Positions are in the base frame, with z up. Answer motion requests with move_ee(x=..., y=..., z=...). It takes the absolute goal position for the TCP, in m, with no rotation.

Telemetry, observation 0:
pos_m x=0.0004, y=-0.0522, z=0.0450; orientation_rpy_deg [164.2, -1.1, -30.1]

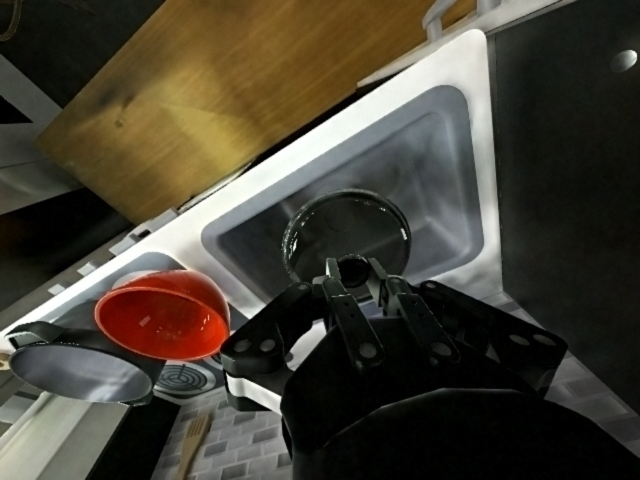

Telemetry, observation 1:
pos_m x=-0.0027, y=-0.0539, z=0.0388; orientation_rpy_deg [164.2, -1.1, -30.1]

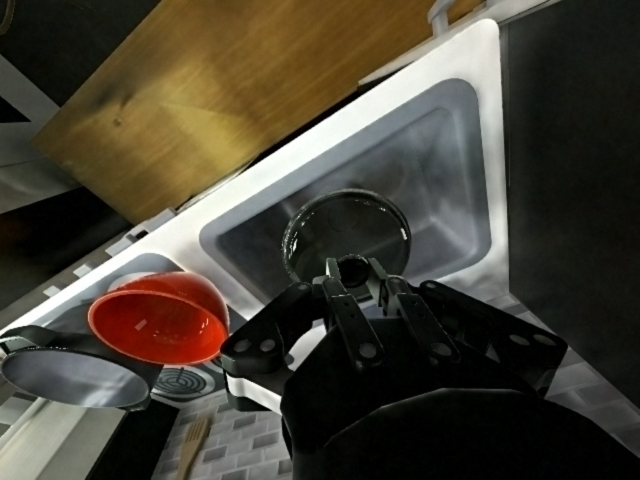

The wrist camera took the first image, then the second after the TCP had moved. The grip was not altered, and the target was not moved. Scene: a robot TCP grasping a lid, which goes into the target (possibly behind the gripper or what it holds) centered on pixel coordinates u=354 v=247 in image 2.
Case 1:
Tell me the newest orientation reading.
[164.2, -1.1, -30.1]

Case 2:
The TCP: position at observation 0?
x=0.0004, y=-0.0522, z=0.0450
